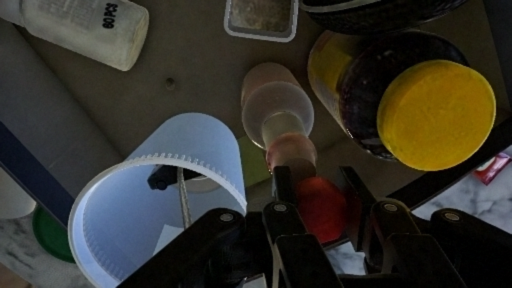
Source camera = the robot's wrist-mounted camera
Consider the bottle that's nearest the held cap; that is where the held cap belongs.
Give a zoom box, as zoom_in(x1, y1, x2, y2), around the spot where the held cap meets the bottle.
zoom_in(240, 130, 370, 260)
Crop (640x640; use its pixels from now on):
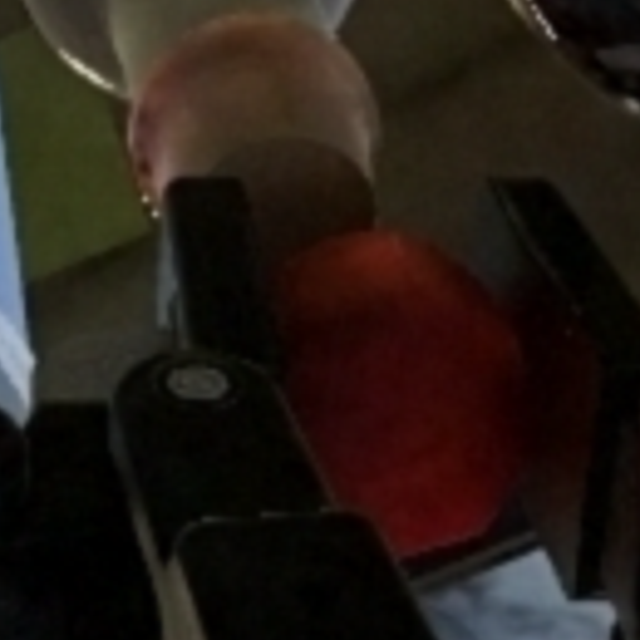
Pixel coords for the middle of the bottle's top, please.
(283, 224)
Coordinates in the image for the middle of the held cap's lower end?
(364, 355)
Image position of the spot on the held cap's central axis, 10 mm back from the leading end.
(386, 407)
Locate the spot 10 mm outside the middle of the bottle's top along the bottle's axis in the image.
(300, 274)
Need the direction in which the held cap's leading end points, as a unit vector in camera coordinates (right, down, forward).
[-0.03, -0.29, 0.96]
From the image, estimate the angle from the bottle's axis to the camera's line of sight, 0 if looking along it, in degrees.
28.3°
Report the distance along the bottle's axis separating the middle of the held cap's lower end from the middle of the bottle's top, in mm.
10.4 mm
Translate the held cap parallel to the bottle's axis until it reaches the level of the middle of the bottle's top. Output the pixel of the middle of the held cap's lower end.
(343, 299)
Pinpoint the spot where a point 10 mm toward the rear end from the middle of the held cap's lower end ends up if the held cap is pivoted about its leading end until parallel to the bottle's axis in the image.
(386, 416)
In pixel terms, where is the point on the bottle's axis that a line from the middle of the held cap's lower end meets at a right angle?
(301, 276)
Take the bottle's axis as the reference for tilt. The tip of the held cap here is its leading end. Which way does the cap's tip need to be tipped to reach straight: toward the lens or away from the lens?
Toward the lens, by 4.8°.
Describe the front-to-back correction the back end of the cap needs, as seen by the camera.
Leaning away from the camera
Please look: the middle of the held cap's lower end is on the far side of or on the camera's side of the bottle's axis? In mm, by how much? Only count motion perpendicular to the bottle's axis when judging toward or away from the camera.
Far side, 9.9 mm
